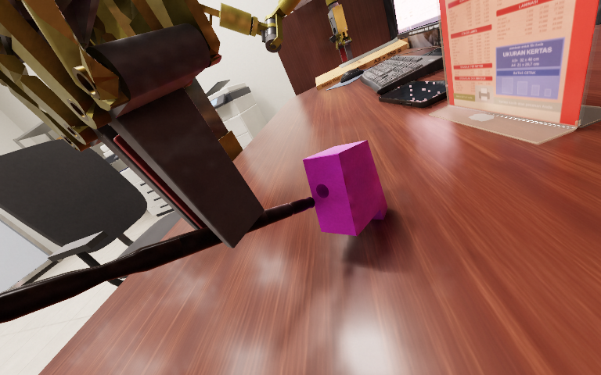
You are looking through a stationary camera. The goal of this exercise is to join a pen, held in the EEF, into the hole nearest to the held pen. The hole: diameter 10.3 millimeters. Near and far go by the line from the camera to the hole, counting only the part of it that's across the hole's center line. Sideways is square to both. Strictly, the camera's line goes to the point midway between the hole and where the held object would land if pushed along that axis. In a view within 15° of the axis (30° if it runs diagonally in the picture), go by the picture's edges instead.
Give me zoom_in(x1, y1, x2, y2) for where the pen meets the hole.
zoom_in(260, 140, 360, 240)
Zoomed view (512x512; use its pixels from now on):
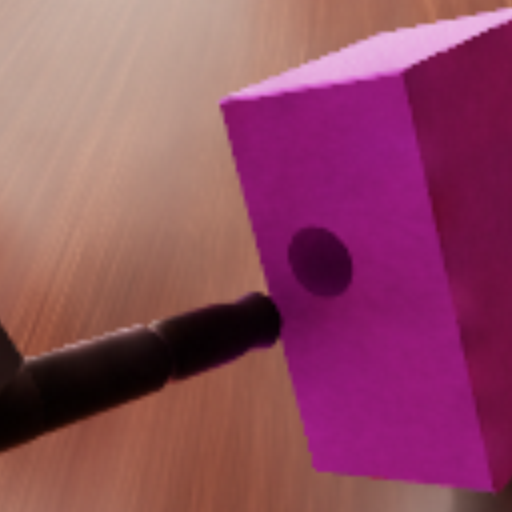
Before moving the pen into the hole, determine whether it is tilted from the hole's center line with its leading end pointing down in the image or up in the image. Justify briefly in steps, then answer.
Leading end at (262, 319)
30 mm back along its center line: (109, 371)
If it were straight, that would be at (117, 416)
The difference has a component of 41.7 px up in the image
At about 8.43 px/mm, that's 41.7 / 8.43 = 4.9 mm
Its rear end leans asin(4.9 / 30) = 9° that way, so its leading end points down in the image
So: down
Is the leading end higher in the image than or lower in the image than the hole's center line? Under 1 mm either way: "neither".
lower
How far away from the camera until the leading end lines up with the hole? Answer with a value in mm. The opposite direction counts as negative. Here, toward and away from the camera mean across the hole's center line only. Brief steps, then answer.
Leading end at (262, 319), hole at (319, 262)
Gap along the axis ≈ 3.4 mm
Pushed straight in, it lands at (276, 309)
Its miss has a component of 62.5 px away from the camera
Scale that way ≈ 5.44 px/mm
Offset = 62.5 / 5.44 = 11.5 mm
So: -11.5
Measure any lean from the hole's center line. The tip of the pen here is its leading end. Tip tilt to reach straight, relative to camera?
5° toward the camera.
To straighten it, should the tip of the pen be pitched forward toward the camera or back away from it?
The tip should be pitched forward toward the camera.
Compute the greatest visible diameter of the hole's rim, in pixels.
77
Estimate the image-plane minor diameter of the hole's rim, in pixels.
59
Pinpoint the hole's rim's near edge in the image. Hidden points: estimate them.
(345, 245)
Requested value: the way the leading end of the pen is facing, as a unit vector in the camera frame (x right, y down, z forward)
[0.64, -0.16, 0.75]
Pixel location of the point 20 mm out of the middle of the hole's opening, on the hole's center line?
(230, 320)
